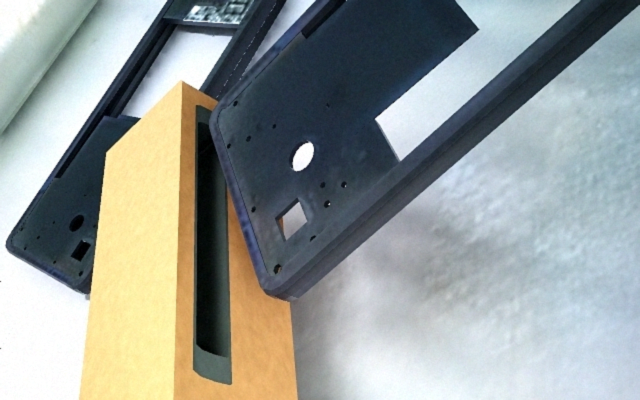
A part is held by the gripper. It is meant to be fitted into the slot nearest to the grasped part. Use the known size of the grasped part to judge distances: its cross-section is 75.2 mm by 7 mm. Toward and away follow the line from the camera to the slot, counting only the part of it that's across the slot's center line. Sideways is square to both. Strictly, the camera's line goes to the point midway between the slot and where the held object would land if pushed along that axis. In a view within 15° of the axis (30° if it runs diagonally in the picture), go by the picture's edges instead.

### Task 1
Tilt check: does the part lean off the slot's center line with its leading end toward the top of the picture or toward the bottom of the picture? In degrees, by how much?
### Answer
5 degrees down
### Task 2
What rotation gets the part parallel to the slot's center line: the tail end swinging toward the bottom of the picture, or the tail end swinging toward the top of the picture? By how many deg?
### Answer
5 degrees down
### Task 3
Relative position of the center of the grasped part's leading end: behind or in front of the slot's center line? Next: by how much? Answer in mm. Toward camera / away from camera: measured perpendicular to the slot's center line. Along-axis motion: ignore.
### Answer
3 mm behind
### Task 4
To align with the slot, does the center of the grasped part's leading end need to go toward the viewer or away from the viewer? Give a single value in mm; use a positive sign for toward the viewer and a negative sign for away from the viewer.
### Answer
3
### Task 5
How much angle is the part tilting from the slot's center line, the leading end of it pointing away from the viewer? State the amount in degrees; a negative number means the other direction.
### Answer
-12
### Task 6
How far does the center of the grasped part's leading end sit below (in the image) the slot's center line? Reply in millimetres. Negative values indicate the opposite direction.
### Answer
0
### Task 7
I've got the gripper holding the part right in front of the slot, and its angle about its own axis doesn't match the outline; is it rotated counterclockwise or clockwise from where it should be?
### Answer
It's rotated 4° counterclockwise from where it should be.
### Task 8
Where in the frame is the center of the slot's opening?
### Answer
(211, 226)
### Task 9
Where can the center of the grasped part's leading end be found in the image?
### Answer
(237, 204)
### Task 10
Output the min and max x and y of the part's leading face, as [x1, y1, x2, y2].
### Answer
[204, 122, 279, 305]
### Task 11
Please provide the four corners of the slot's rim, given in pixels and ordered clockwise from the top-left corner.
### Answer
(197, 119), (223, 133), (228, 358), (196, 348)
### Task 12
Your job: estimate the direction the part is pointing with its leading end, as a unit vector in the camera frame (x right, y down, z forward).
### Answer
[-0.70, 0.64, 0.34]
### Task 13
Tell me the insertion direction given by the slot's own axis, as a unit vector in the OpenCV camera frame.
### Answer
[-0.69, 0.50, 0.52]
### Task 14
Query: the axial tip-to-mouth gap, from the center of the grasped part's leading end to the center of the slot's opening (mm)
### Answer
10
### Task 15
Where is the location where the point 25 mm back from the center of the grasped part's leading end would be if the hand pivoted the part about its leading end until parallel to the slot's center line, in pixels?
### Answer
(299, 155)
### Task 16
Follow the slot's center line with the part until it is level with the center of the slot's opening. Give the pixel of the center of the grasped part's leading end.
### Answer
(215, 221)
